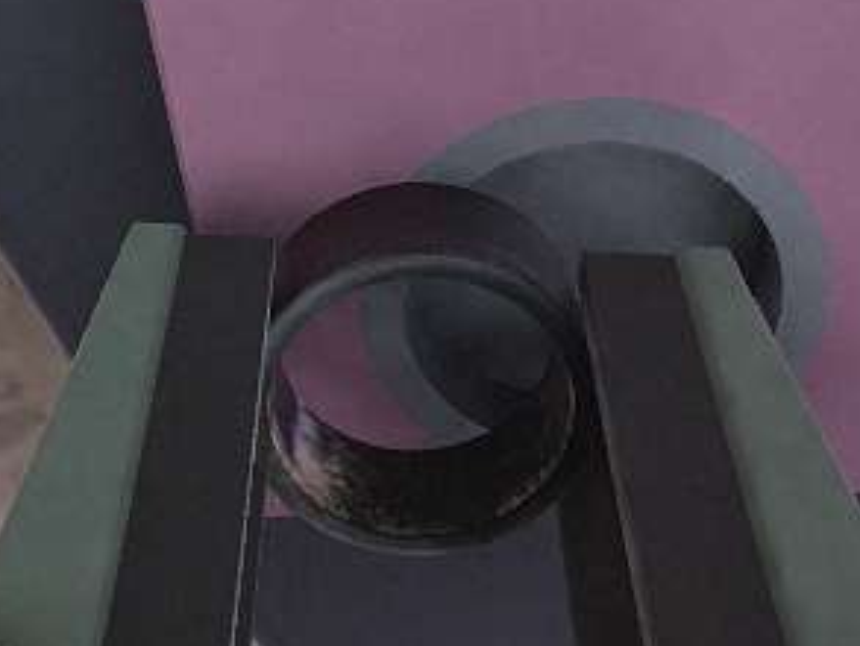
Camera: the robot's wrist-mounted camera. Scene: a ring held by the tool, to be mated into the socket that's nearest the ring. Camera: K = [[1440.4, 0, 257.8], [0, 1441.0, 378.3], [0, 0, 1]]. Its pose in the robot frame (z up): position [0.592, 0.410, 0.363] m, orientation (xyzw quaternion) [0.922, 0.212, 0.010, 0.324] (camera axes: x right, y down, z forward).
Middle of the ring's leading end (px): (414, 333)
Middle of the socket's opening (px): (588, 308)
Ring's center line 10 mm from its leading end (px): (417, 388)
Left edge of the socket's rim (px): (402, 313)
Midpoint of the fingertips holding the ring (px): (418, 355)
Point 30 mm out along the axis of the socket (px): (612, 535)
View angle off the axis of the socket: 35 degrees
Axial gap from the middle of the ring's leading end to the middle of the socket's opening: 3.1 mm
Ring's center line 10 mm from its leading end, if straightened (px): (410, 400)
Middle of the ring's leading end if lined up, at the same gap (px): (590, 327)
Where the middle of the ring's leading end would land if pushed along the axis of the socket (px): (415, 314)

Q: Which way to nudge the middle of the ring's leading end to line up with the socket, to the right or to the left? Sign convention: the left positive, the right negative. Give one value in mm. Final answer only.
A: -15.6

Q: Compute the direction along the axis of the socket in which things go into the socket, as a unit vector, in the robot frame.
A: [0.00, 0.00, -1.00]

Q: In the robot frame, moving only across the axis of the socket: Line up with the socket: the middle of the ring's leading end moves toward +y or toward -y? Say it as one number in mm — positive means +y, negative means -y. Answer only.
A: 8.0

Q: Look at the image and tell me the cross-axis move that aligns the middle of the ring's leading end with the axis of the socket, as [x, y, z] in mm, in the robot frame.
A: [13.4, 8.0, 0.0]

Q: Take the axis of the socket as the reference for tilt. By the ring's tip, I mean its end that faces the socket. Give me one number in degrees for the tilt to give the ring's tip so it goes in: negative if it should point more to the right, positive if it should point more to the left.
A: -4°

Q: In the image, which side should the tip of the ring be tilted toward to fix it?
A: Right

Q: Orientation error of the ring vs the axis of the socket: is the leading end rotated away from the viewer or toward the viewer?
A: Away

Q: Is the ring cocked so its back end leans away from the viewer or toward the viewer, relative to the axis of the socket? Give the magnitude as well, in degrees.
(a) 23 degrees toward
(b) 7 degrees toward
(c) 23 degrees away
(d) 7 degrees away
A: b

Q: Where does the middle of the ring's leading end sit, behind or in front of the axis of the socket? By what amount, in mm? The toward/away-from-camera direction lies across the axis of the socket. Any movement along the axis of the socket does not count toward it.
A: Behind, 0.1 mm
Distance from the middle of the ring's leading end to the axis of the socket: 15.6 mm
